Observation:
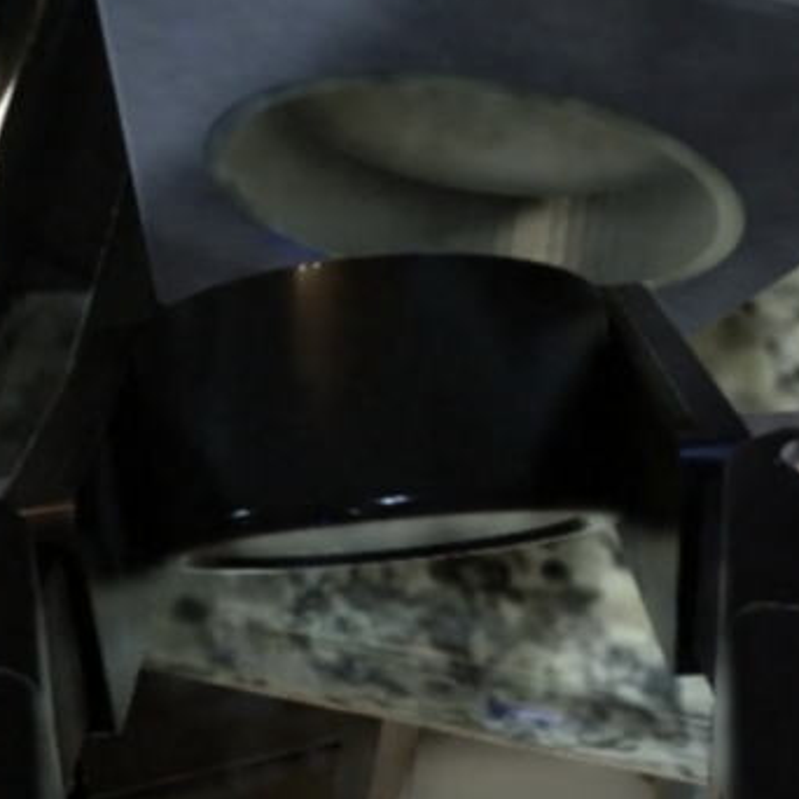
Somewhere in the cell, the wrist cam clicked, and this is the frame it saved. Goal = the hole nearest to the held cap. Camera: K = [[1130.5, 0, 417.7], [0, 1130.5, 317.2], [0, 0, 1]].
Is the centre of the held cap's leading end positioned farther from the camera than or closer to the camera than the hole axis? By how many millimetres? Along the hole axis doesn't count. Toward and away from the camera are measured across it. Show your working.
Leading end at (373, 330), hole at (468, 207)
Gap along the axis ≈ 14.4 mm
Pushed straight in, it lands at (396, 198)
Its miss has a component of 2.6 px farther from the camera
Scale that way ≈ 3.79 px/mm
Offset = 2.6 / 3.79 = 0.7 mm
Final answer: 0.7 mm farther
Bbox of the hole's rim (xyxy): [226, 85, 718, 292]
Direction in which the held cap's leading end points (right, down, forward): [-0.10, -0.95, 0.28]
